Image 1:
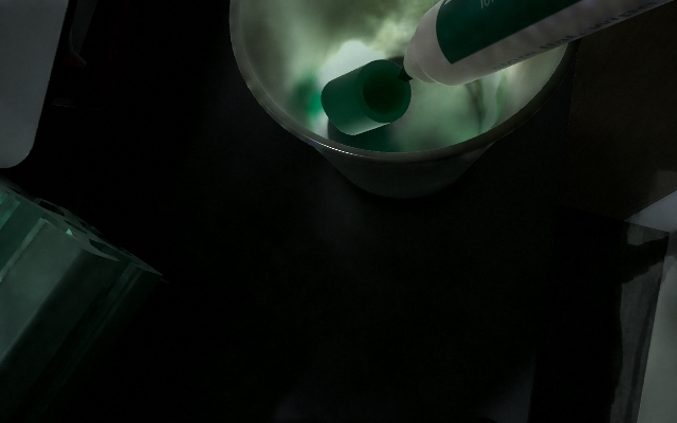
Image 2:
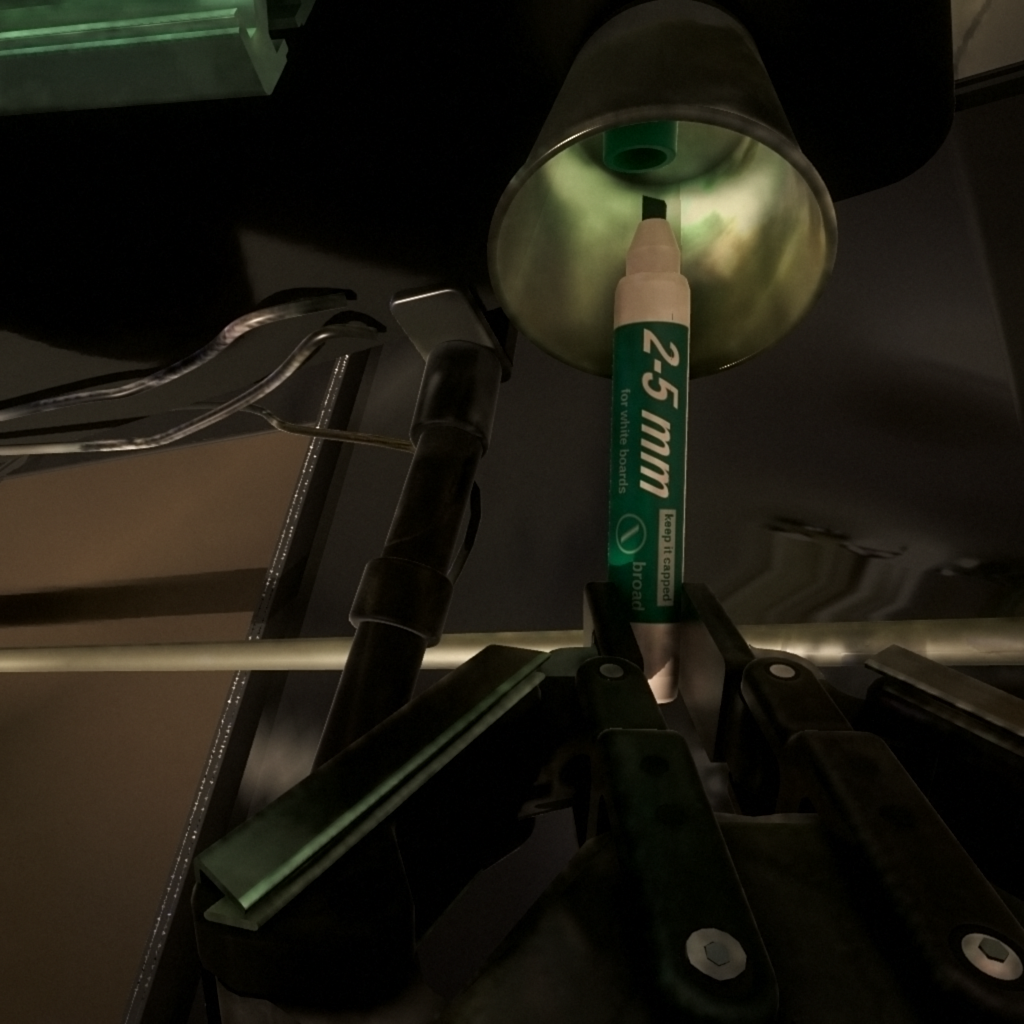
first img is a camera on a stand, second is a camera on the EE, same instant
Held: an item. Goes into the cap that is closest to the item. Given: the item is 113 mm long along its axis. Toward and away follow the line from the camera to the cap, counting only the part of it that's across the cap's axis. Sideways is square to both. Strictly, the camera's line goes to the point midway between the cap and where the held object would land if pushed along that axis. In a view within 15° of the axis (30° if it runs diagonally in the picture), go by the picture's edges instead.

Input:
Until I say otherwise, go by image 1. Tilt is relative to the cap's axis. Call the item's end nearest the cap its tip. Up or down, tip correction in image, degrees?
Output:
Up 3°
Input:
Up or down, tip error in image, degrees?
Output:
Down 3°
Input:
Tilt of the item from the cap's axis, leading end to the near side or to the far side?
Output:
Far side
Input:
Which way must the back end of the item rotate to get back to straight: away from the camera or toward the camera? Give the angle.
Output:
Away from the camera, 3°
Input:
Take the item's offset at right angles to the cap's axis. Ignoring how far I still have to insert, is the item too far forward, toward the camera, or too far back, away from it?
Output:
It's too far back.
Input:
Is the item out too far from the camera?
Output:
Yes
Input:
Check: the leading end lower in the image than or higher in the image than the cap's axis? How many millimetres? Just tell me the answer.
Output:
2 mm higher
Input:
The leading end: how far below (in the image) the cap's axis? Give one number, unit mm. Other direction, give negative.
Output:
-2
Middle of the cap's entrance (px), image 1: [384, 91]
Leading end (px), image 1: [404, 73]
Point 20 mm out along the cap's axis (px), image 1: [425, 76]
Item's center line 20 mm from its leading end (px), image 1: [445, 50]
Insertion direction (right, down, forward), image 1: [-0.39, -0.04, 0.92]
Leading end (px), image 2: [652, 196]
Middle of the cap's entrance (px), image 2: [639, 159]
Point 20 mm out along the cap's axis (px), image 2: [638, 248]
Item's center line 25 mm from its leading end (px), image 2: [649, 305]
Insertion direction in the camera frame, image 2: [0.00, -1.00, -0.07]
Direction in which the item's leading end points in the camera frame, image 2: [0.03, -1.00, 0.01]
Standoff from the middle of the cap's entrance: 9 mm
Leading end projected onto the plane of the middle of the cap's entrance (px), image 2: [652, 156]
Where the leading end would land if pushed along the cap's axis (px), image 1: [387, 79]
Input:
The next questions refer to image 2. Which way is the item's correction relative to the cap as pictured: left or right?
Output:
Left
